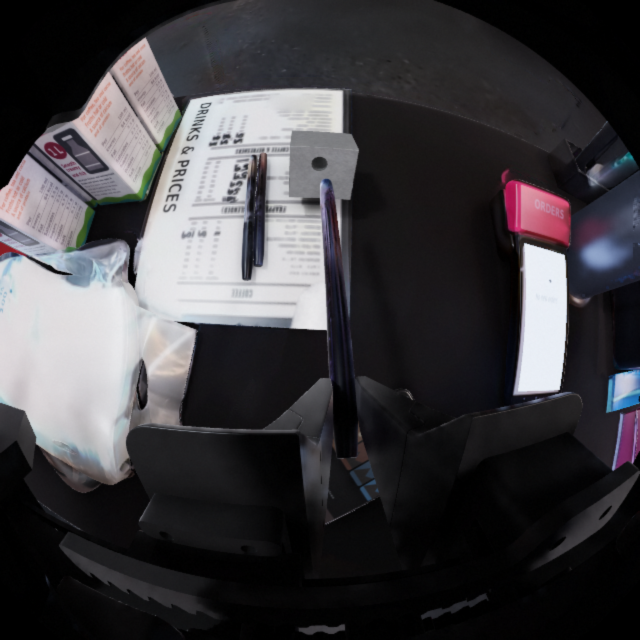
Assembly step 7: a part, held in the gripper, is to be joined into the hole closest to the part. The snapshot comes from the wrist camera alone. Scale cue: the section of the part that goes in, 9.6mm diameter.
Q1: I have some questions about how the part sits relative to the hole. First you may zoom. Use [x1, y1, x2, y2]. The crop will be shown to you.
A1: [280, 120, 380, 220]
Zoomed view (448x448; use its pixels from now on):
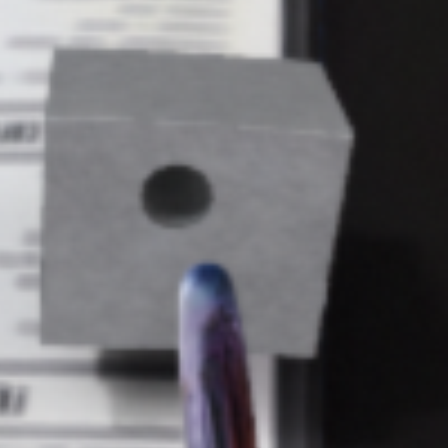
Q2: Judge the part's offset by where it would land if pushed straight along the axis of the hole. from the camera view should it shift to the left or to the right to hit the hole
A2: to the left
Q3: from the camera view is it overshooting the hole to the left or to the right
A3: to the right
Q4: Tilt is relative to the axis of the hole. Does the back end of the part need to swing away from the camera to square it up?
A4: No
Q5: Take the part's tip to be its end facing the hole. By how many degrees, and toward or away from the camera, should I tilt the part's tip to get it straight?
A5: 5 degrees, away from the camera.
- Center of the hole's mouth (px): (176, 197)
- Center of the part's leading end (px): (206, 281)
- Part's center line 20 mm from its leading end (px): (213, 356)
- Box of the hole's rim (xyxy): [139, 164, 213, 228]
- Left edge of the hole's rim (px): (139, 201)
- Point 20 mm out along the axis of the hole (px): (182, 245)
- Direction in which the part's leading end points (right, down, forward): [-0.04, -0.87, 0.49]
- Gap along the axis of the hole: 35.1 mm
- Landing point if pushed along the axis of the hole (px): (193, 192)
